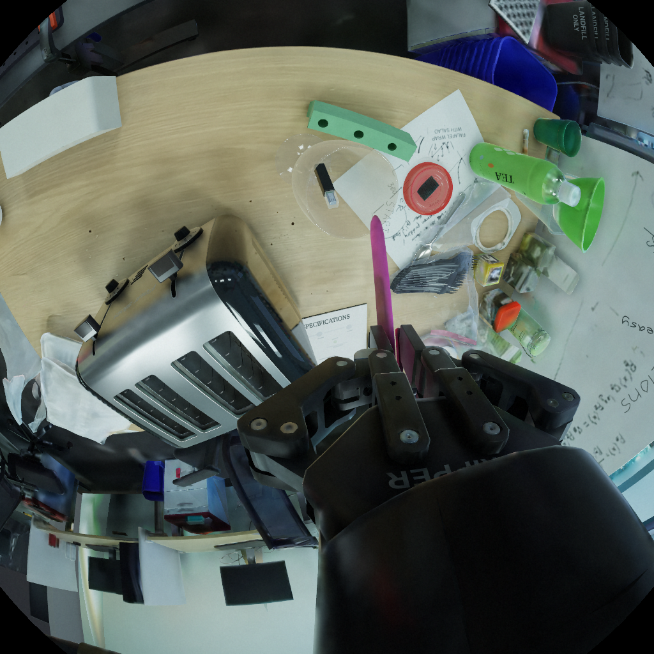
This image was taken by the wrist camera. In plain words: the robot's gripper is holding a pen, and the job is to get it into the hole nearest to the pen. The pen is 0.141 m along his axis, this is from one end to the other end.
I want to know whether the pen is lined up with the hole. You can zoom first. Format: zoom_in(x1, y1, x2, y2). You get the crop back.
zoom_in(280, 80, 460, 260)
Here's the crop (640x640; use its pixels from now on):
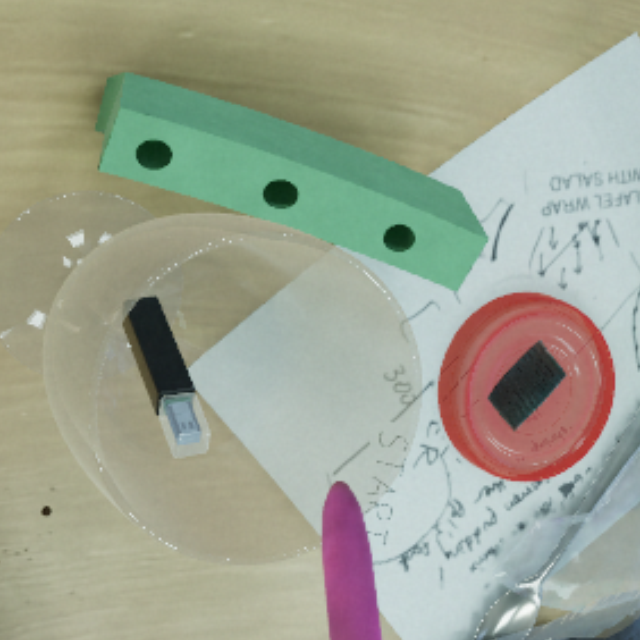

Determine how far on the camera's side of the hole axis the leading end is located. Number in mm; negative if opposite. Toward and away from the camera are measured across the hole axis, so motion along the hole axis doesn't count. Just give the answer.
+2.2

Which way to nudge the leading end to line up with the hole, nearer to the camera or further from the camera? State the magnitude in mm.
further, 2.2 mm

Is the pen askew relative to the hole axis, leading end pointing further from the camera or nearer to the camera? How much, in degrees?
nearer, 13°
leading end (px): [339, 482]
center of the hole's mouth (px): [280, 194]
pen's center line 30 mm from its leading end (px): [353, 603]
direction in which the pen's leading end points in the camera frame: [-0.01, -0.96, 0.29]
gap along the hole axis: 166.5 mm
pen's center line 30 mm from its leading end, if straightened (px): [356, 580]
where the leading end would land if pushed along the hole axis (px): [278, 189]
